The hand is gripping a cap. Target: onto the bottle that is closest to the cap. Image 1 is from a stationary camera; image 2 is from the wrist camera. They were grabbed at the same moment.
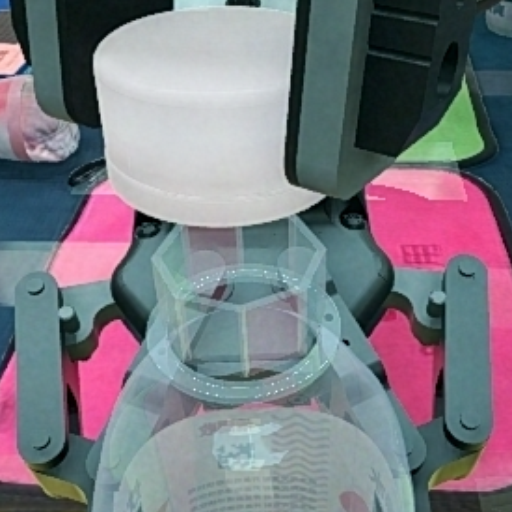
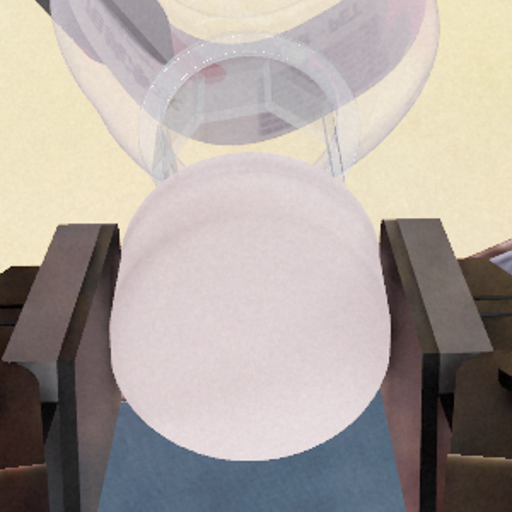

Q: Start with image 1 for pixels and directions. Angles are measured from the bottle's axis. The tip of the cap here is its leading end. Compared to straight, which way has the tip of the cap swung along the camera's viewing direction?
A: Toward the camera
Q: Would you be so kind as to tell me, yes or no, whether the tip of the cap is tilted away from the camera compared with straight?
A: No
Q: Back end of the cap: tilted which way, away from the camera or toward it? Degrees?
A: Away from the camera, 2°
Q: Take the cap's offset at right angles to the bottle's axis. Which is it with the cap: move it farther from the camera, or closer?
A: Move it farther from the camera, 1.2 mm.
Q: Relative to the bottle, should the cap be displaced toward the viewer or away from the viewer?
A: Away from the viewer
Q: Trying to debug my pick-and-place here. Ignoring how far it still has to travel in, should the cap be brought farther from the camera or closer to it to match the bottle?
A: Farther
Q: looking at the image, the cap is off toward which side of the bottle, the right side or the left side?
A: the left side
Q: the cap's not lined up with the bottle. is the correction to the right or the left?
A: to the right
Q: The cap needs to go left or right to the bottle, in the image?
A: Right
